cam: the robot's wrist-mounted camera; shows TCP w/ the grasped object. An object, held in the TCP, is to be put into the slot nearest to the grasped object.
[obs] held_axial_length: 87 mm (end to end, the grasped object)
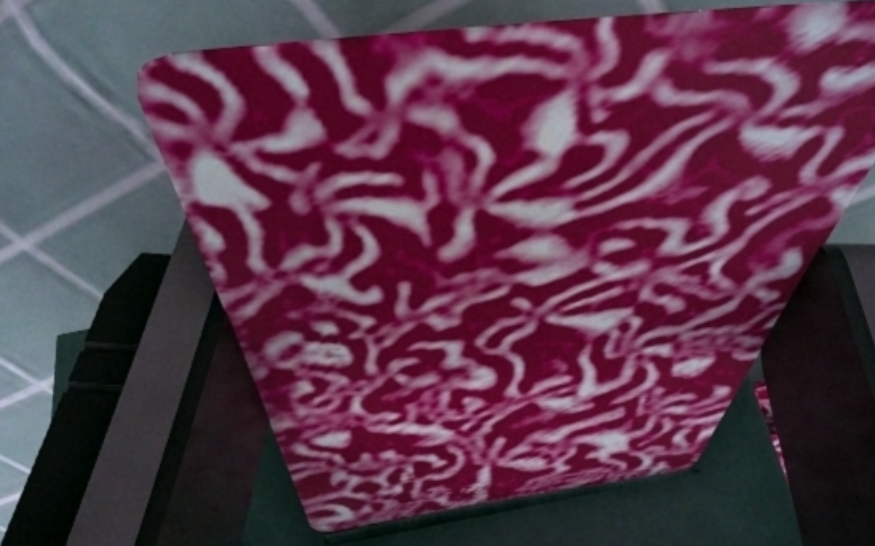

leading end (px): (508, 499)
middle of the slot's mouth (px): (511, 503)
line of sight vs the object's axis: 20 degrees
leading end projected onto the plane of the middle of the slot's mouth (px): (509, 504)
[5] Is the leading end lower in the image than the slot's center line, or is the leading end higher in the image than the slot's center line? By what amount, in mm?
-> 0 mm
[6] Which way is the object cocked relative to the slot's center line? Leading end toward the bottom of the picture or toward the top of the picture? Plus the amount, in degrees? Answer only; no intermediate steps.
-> 9 degrees down
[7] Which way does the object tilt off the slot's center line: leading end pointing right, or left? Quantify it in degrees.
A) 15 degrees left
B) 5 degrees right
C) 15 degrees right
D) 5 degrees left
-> D
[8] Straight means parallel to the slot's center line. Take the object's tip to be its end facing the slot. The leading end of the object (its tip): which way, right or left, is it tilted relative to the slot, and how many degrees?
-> Left, 5°
